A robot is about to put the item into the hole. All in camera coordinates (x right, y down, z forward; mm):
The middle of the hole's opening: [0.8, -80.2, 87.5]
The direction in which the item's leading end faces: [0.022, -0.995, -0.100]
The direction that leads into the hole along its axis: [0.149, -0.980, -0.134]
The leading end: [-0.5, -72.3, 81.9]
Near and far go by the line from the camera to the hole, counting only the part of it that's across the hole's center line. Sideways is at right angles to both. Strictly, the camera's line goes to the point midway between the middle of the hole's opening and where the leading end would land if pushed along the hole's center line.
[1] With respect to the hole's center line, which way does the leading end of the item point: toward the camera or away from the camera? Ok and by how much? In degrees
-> Away, 2.8°
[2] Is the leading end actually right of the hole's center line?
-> No
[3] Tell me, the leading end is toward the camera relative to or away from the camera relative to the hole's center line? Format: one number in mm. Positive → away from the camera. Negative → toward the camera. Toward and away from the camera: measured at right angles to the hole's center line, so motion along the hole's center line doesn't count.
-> -6.6
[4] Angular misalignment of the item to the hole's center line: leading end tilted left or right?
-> Left
